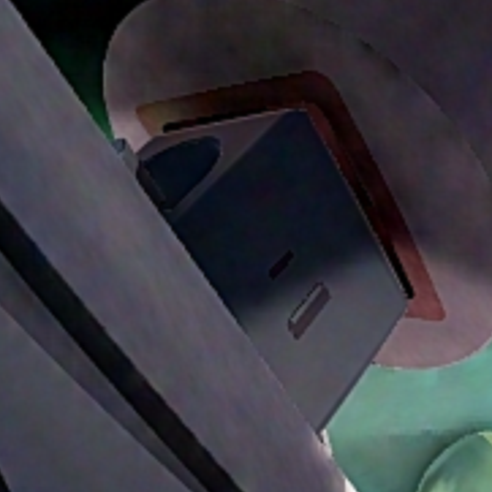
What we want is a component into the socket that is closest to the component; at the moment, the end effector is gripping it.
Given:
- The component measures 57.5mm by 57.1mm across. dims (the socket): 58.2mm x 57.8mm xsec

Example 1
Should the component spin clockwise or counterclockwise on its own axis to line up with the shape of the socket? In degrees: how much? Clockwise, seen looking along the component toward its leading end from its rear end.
2° clockwise
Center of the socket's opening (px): [283, 207]
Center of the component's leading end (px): [282, 210]
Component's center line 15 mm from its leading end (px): [246, 250]
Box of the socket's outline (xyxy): [157, 99, 420, 301]
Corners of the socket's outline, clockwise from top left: [157, 124], [317, 99], [420, 301], [260, 280]
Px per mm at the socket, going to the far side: 2.1
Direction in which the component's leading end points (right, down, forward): [0.61, -0.67, 0.41]
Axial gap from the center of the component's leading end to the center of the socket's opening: 2.4 mm
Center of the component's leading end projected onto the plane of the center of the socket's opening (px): [287, 204]
